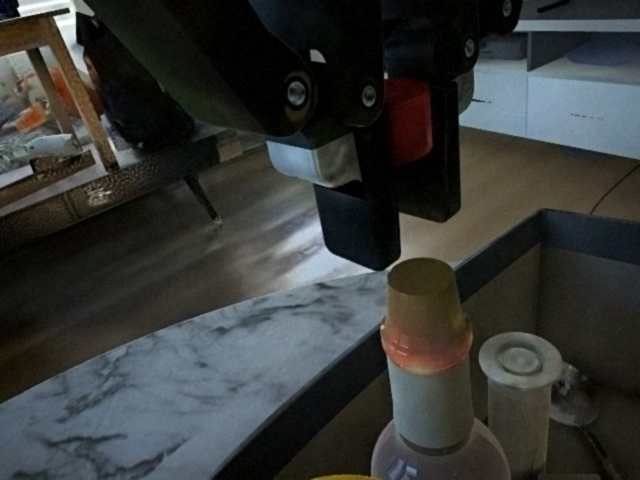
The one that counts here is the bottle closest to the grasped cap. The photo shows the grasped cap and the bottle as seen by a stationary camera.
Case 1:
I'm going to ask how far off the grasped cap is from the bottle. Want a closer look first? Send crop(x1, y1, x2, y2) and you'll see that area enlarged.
crop(250, 50, 570, 370)
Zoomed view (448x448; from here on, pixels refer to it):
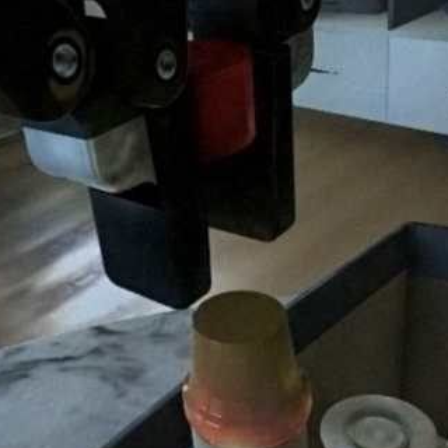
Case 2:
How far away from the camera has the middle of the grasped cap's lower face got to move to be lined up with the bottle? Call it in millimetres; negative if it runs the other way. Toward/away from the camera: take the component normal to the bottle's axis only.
-7.8
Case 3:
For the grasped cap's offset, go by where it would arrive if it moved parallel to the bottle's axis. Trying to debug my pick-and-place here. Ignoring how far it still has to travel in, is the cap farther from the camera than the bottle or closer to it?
Farther
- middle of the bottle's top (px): x=238, y=315
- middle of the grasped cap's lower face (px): x=189, y=138
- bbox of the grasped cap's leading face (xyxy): [124, 114, 255, 165]
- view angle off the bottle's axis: 55°
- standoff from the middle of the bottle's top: 34.4 mm
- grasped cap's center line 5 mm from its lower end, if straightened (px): x=185, y=112
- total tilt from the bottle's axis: 1°
